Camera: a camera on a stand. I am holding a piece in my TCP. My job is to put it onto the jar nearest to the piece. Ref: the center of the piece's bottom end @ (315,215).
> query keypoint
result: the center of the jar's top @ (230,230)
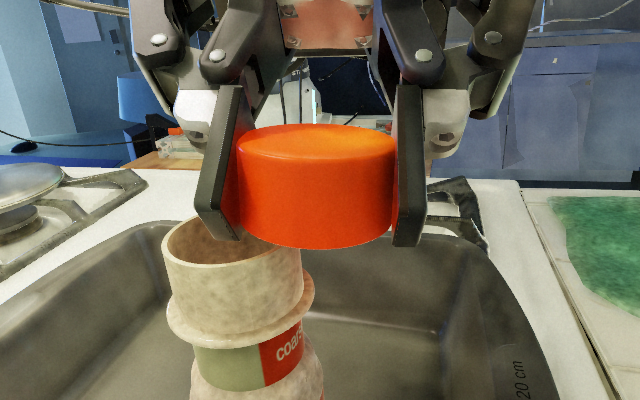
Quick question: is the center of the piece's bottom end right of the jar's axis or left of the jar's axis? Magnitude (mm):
Right, 24.8 mm

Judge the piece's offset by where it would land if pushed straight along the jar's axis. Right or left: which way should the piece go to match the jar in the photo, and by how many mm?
Left, 24.8 mm
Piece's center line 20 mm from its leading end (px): (317,147)
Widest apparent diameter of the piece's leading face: 153 px
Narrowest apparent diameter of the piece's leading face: 60 px
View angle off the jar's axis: 65 deg
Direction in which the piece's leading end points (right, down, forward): [-0.02, 0.93, 0.36]
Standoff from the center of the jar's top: 2.6 mm
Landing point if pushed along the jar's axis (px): (316,223)
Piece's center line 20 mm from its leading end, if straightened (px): (310,147)
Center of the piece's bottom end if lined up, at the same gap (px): (229,222)
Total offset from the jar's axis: 24.9 mm
